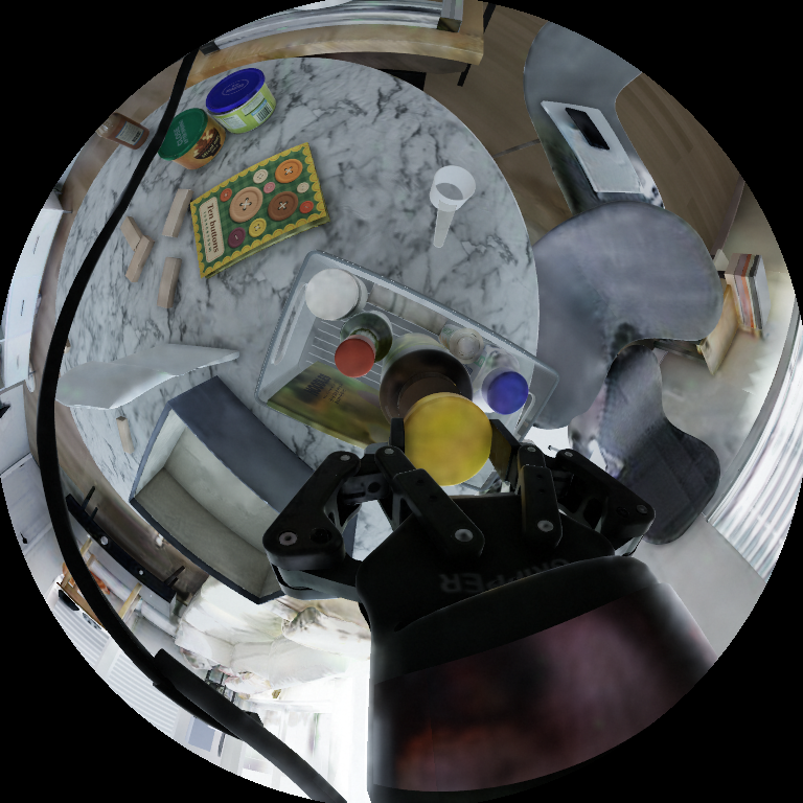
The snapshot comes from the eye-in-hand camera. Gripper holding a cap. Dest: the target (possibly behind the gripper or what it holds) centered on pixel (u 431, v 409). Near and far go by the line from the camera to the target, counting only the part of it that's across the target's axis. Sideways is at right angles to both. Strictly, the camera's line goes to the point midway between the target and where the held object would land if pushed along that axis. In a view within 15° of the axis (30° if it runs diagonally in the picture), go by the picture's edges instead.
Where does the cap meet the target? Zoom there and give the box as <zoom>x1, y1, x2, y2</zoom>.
<zoom>350, 350, 510, 510</zoom>
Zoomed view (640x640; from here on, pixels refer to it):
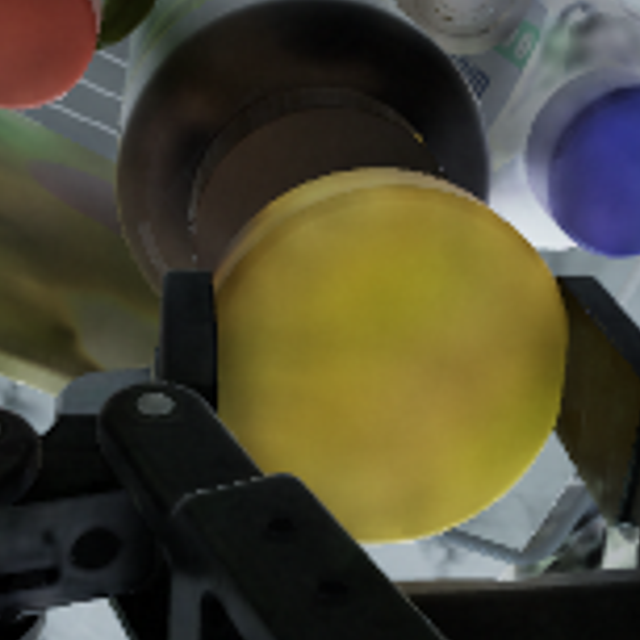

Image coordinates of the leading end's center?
(372,345)

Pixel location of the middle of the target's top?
(326,236)

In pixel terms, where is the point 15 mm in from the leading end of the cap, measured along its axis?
(391,379)

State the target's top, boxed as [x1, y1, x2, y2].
[191, 105, 456, 356]

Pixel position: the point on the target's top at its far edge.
(369,347)

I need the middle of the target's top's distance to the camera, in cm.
20.6 cm

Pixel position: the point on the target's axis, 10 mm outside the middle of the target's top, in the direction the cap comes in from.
(334,257)

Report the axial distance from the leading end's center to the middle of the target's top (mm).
38.0 mm

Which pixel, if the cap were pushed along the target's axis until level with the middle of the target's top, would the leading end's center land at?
(336,251)

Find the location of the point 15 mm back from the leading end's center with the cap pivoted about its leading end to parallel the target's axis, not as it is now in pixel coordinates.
(390,392)

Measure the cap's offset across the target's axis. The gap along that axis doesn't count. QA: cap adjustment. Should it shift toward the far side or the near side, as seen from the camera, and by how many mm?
Near side, 3.5 mm

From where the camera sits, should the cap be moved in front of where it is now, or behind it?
in front

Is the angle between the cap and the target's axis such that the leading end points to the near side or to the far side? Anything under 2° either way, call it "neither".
Far side

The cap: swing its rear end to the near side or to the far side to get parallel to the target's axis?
Far side

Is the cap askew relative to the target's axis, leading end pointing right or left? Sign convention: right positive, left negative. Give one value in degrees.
-3
